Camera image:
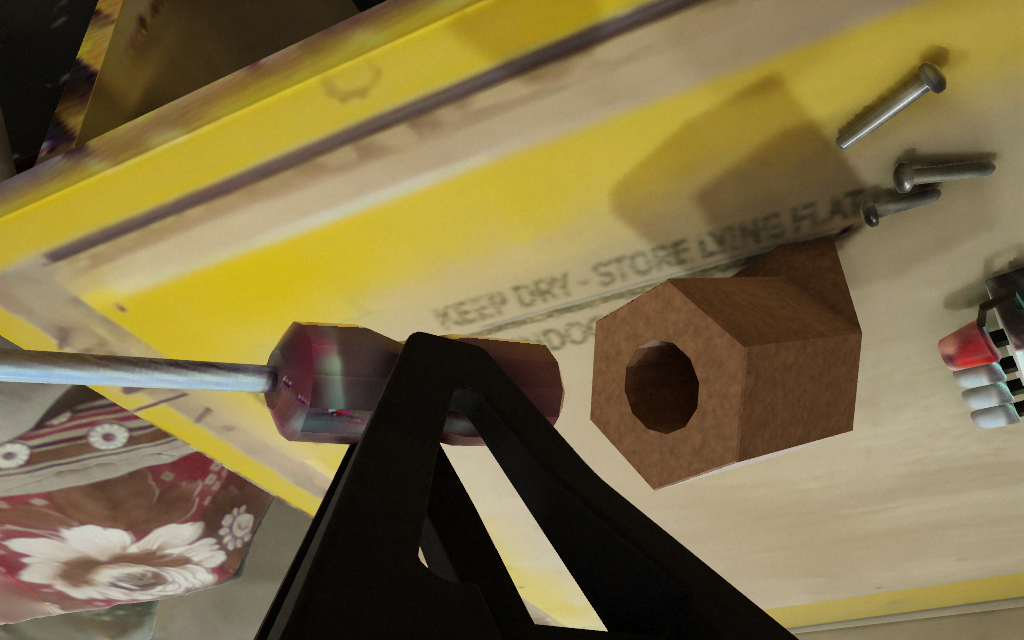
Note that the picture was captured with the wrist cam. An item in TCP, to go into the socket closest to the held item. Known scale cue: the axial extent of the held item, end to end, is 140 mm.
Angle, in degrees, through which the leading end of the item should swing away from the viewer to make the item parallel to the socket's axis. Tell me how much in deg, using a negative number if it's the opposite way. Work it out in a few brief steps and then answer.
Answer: If it were straight, the item would be seen about 47° from end-on
It's seen about 53° from end-on
Its tail end leans 53 - 47 = 6° away from the viewer, so its leading end points toward the viewer
Answer: 6

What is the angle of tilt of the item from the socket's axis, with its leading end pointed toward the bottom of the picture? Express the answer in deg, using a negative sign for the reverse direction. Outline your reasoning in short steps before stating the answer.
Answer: Leading end at (546, 394)
50 mm back along its center line: (308, 381)
If it were straight, that would be at (323, 426)
The difference has a component of 47.6 px toward the top of the picture
At about 6.06 px/mm, that's 47.6 / 6.06 = 7.9 mm
Its tail end leans asin(7.9 / 50) = 9° that way, so its leading end points toward the bottom of the picture
Answer: 9

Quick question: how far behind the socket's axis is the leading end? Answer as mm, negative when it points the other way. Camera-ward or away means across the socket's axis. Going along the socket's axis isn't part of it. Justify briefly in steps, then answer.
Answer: Leading end at (546, 394), socket at (660, 386)
Gap along the axis ≈ 34.1 mm
Pushed straight in, it lands at (653, 378)
Its miss has a component of 4.9 px away from the viewer
Scale that way ≈ 3.43 px/mm
Offset = 4.9 / 3.43 = 1.4 mm
Answer: 1.4

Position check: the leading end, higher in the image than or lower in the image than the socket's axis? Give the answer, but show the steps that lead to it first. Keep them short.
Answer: Leading end at (546, 394), socket at (660, 386)
Gap along the axis ≈ 34.1 mm
Pushed straight in, it lands at (653, 378)
Its miss has a component of 8.8 px toward the top of the picture
Scale that way ≈ 4.4 px/mm
Offset = 8.8 / 4.4 = 2.0 mm
Answer: Higher

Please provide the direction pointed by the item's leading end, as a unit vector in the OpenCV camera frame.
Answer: [0.82, 0.09, 0.56]

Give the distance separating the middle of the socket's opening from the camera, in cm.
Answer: 19.2 cm

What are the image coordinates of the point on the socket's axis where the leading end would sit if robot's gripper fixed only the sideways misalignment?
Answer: (552, 403)
